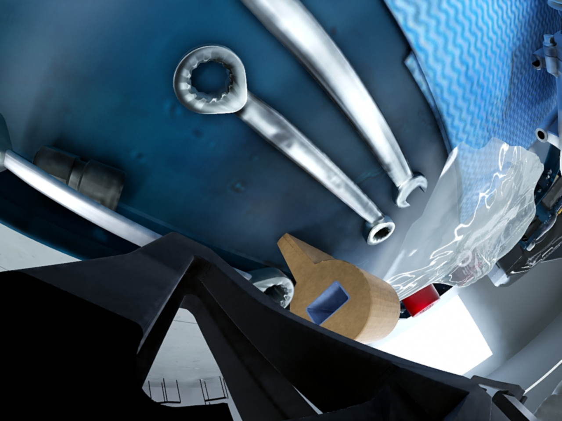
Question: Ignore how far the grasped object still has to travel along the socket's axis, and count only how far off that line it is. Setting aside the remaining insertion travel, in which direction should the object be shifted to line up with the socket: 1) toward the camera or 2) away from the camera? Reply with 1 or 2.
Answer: 1
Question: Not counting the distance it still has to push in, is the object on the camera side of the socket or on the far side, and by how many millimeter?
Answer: On the far side, 5 mm.
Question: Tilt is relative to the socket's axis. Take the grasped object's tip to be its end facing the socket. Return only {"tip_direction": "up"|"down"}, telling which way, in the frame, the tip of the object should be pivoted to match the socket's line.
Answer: {"tip_direction": "up"}
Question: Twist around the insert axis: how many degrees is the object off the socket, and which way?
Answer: 16.4°, counterclockwise
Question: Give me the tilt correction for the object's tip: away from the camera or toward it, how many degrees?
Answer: Away from the camera, 8.2°
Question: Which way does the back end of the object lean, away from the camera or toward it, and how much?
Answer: Away from the camera, 8.2 degrees.
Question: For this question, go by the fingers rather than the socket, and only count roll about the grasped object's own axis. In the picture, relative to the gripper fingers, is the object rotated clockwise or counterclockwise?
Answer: It's rotated counterclockwise.
